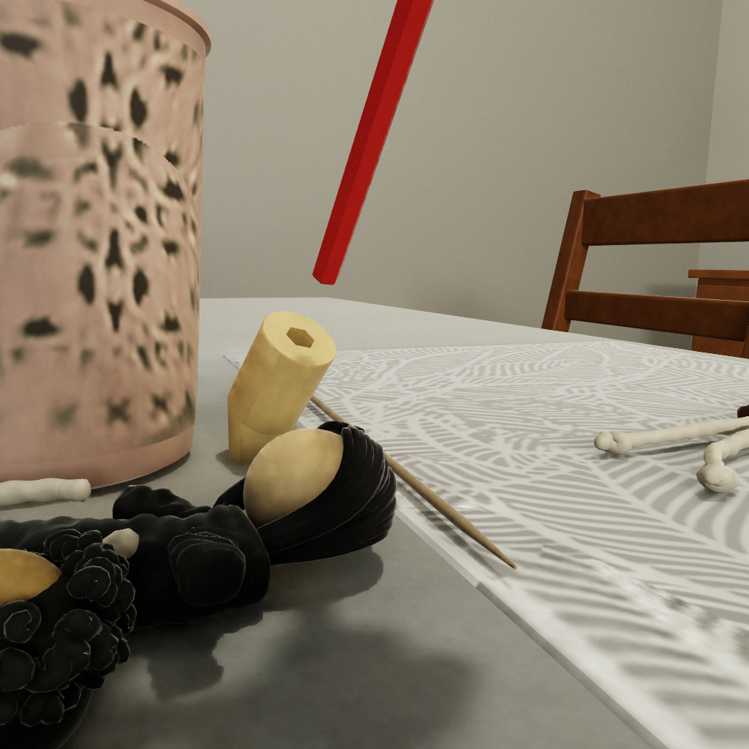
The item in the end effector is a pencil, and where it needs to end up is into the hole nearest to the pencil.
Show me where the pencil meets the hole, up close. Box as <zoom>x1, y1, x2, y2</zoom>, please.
<zoom>200, 140, 450, 390</zoom>
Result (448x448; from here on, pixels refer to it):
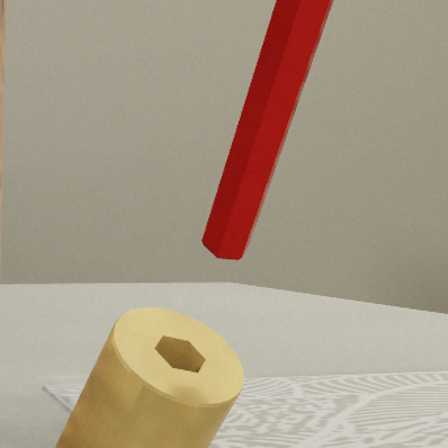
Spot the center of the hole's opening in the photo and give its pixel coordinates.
(180, 354)
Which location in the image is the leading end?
(224, 247)
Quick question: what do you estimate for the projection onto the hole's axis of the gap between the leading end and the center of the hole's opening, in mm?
20 mm
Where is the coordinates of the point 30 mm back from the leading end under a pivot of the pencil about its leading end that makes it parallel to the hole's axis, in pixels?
(315, 74)
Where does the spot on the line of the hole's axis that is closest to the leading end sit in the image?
(231, 257)
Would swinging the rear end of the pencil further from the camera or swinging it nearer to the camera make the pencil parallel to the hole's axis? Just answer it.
Further
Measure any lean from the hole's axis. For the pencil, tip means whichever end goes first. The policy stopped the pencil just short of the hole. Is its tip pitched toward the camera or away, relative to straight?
Its tip is pitched away from the camera.
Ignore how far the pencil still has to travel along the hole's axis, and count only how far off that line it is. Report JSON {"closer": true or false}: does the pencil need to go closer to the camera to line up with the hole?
{"closer": true}
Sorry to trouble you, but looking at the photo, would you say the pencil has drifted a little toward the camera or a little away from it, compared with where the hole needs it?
away
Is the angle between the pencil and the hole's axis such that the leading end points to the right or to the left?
Right
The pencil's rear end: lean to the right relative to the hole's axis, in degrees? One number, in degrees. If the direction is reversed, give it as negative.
-8
